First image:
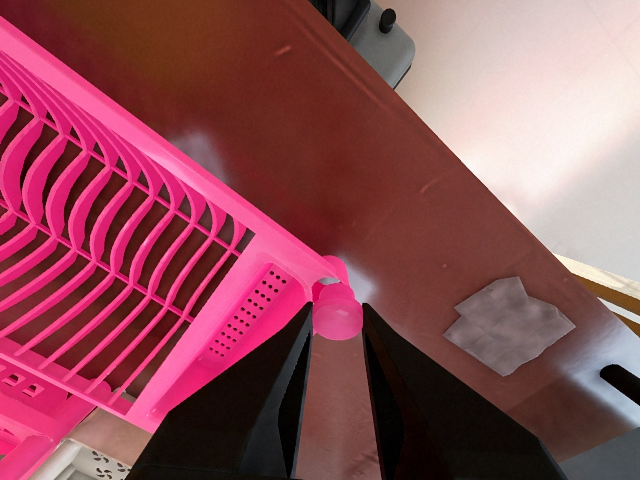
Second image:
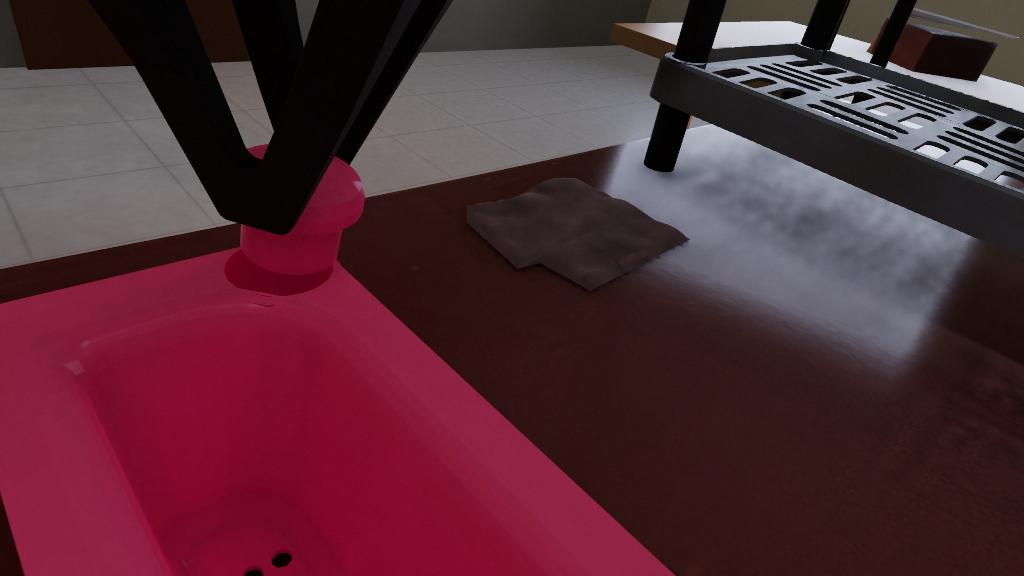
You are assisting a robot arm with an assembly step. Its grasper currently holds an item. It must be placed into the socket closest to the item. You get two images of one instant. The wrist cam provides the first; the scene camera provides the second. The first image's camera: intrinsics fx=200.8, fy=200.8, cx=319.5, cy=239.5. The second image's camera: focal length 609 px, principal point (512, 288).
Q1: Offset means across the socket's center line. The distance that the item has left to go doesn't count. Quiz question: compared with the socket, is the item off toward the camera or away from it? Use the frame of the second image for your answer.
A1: Away from it
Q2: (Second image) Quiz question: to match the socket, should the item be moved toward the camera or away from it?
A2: Toward it
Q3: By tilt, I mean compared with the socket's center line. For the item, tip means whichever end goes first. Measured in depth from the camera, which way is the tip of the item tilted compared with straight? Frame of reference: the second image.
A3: Away from the camera
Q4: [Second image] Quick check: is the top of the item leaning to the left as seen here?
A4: No.
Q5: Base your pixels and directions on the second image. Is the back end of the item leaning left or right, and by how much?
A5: Right, 7°
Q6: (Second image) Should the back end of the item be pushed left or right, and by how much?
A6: Left, 7°
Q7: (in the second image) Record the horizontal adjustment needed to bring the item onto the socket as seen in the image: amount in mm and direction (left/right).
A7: 2.5 mm left
